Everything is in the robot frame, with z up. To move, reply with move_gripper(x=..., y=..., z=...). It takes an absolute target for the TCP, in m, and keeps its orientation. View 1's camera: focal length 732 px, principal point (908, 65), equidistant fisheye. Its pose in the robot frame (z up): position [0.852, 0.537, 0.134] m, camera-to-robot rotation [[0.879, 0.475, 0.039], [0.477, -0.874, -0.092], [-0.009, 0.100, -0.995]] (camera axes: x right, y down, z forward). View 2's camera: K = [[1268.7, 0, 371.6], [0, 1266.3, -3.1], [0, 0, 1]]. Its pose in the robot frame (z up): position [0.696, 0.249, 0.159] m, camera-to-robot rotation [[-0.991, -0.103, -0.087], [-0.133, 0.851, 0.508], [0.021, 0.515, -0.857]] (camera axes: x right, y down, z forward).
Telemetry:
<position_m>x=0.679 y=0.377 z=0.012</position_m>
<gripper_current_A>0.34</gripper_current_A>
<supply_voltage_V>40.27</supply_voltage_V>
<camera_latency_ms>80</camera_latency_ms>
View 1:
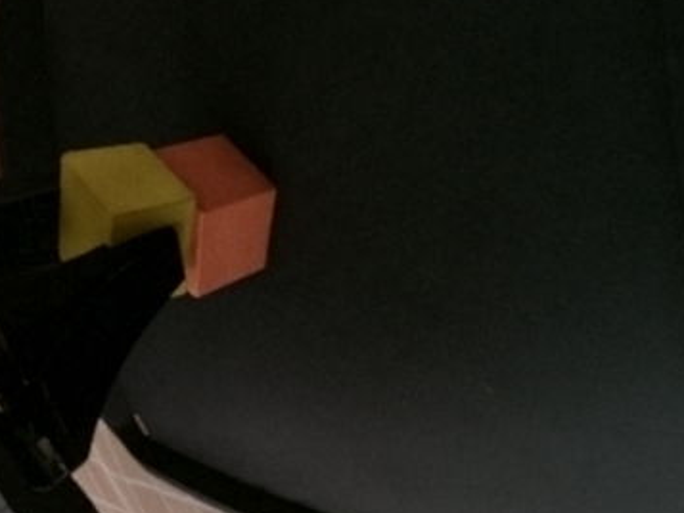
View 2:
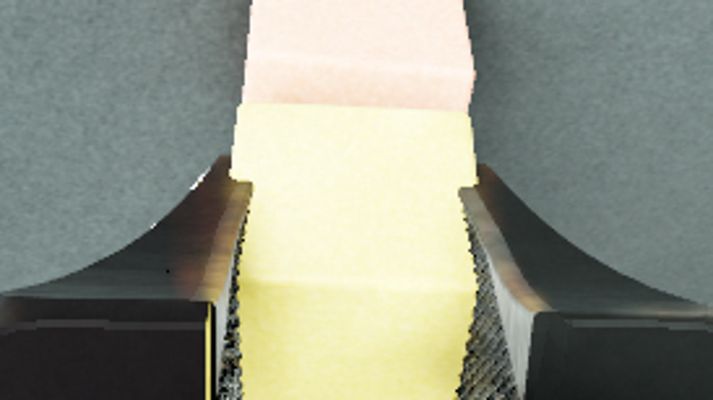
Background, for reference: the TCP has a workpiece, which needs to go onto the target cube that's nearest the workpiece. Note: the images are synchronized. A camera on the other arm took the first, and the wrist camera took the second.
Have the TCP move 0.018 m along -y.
move_gripper(x=0.679, y=0.359, z=0.012)
